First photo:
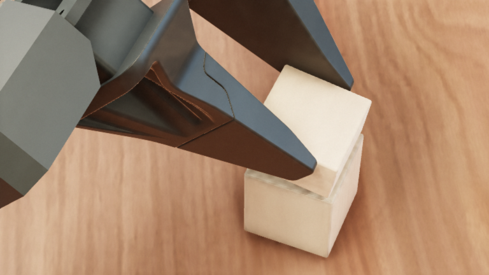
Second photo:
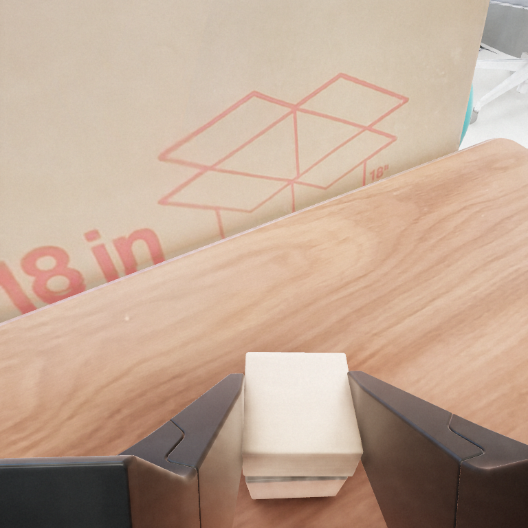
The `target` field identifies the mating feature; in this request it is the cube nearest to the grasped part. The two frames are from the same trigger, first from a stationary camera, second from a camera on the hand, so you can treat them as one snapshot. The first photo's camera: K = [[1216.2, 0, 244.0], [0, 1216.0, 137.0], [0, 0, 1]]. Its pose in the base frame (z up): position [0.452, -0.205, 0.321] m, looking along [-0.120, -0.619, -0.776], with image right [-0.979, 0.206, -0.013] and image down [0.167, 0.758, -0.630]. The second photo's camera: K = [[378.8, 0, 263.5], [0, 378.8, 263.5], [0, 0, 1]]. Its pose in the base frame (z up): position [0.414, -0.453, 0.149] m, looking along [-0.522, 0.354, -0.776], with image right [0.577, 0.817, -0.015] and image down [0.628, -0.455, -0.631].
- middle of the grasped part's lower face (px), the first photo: (302, 145)
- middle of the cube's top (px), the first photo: (304, 153)
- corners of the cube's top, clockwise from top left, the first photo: (276, 106), (364, 133), (333, 203), (241, 173)
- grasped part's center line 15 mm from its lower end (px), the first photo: (310, 116)
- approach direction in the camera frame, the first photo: [0.01, 0.63, 0.78]
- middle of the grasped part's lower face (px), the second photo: (295, 424)
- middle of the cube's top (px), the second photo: (293, 426)
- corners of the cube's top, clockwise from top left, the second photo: (246, 379), (335, 378), (349, 481), (244, 483)
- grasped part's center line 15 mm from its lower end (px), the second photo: (298, 398)
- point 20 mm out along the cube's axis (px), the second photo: (296, 403)
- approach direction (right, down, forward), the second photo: [0.01, 0.63, 0.78]
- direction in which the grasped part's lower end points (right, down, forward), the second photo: [0.00, 0.74, 0.67]
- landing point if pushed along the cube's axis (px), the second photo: (294, 428)
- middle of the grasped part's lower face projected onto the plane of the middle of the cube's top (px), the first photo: (302, 153)

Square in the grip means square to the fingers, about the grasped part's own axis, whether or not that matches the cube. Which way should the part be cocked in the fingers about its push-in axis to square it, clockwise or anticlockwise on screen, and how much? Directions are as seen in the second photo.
anticlockwise, 2°

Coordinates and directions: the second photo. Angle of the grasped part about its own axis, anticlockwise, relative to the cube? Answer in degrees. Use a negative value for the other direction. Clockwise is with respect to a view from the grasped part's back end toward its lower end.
-1

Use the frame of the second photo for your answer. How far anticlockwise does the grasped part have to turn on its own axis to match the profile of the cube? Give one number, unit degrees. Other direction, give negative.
1

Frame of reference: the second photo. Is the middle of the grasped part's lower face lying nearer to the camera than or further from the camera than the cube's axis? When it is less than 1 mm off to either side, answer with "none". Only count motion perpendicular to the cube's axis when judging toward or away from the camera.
none

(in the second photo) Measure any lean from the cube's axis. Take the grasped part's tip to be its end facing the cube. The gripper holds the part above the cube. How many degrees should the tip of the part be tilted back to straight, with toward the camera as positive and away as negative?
-9°
